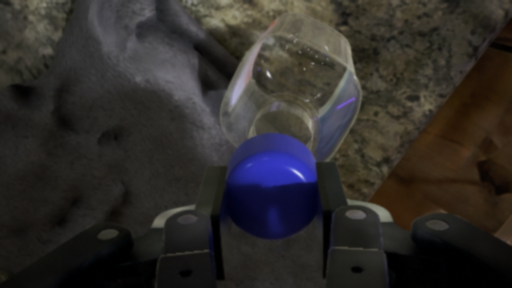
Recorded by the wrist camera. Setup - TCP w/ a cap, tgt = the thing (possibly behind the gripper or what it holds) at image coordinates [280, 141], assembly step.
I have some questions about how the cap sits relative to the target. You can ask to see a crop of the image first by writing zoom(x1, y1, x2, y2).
zoom(190, 80, 340, 230)
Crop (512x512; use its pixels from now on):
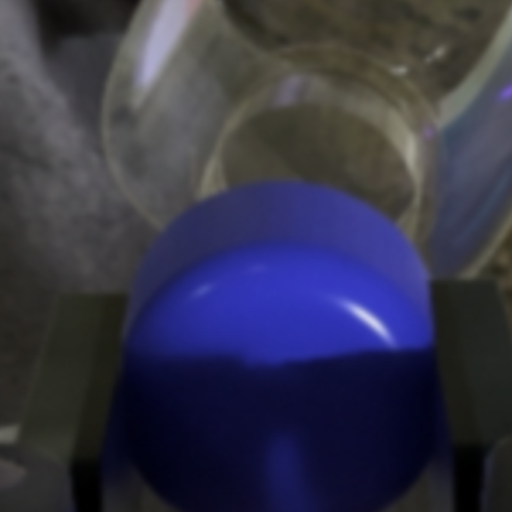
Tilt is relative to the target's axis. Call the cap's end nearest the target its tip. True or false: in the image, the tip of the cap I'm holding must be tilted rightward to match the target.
True
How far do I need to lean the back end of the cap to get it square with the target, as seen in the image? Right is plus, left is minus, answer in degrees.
-4.5°
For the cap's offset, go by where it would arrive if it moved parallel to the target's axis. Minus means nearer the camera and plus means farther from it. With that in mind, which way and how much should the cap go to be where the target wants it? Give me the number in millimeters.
-1.7 mm
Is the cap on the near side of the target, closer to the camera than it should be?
No
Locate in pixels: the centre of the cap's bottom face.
[281, 326]
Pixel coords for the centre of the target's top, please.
[307, 208]
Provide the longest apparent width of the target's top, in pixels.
220 px
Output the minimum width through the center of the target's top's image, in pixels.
205 px
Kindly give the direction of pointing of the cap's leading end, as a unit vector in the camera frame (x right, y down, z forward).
[0.04, -0.34, 0.94]
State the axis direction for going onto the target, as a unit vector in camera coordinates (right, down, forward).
[0.12, -0.34, 0.93]
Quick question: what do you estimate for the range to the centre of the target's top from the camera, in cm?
20.2 cm
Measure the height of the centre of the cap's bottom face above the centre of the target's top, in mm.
30.4 mm
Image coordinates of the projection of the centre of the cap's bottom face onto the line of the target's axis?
[283, 311]
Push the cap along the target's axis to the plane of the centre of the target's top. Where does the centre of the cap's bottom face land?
[306, 222]
